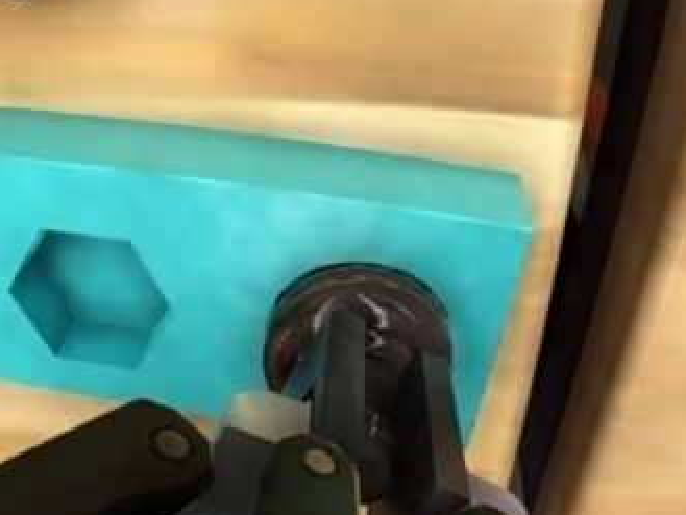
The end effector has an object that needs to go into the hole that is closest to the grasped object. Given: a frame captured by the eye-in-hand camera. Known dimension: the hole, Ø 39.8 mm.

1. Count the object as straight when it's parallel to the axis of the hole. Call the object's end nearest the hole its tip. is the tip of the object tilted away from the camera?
yes
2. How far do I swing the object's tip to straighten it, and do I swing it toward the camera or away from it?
3°, toward the camera
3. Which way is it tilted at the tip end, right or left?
left
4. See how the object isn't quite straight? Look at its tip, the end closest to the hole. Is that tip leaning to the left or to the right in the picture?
Left
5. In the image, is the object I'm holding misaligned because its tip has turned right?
No
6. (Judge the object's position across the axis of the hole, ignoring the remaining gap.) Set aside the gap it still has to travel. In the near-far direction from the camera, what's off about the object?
It's too near the camera.
